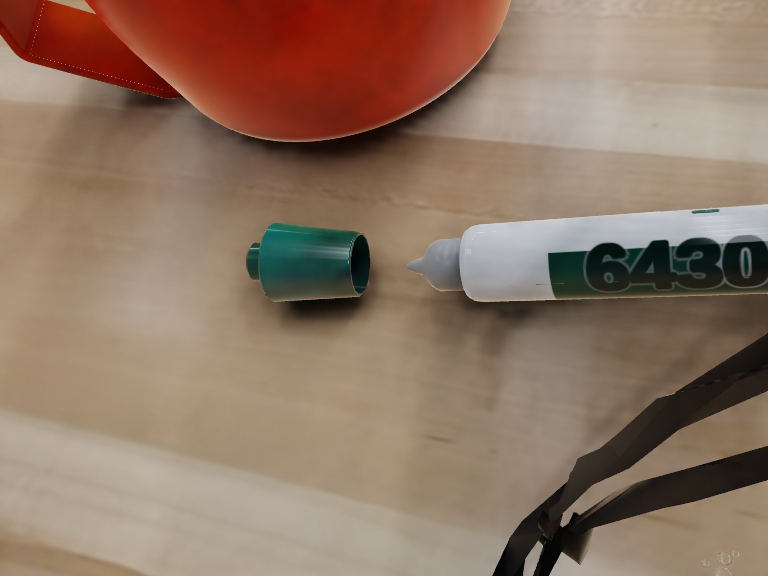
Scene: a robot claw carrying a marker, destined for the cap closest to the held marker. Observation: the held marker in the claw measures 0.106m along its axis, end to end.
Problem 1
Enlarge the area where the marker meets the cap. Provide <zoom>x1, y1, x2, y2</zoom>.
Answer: <zoom>280, 110, 640, 470</zoom>
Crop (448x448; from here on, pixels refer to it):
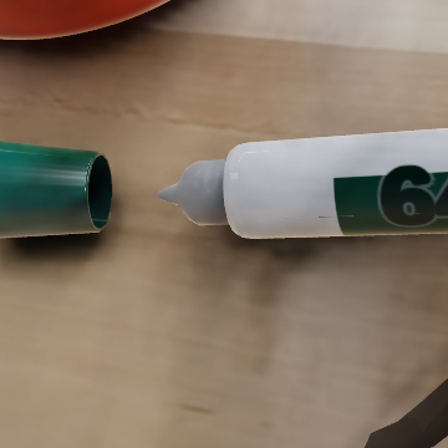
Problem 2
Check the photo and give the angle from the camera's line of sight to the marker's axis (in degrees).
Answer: 69
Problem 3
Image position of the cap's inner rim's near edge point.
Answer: (88, 191)
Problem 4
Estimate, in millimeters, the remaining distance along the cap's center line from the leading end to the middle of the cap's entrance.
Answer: 12 mm
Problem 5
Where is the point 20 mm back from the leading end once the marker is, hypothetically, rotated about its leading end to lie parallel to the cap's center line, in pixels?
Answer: (265, 197)
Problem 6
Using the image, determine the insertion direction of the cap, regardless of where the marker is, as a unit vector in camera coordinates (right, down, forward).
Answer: [-0.96, -0.03, 0.29]
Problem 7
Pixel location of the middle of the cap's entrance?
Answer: (100, 191)
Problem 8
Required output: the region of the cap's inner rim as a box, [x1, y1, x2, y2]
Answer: [88, 155, 111, 228]
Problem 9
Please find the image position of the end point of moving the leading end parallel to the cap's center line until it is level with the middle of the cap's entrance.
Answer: (99, 193)
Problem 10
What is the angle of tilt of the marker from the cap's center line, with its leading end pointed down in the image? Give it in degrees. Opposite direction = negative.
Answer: 4
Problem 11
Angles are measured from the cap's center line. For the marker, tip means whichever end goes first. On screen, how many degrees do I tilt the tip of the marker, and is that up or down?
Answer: 4°, up
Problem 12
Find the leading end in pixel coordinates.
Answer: (158, 195)
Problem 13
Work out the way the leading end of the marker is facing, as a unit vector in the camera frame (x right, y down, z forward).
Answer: [-0.92, 0.04, 0.38]
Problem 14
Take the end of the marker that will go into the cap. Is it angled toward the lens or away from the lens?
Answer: Away from the lens
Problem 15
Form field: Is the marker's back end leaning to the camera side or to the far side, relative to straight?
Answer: The back end leans 5° to the camera side.
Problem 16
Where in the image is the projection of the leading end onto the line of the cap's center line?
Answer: (159, 193)
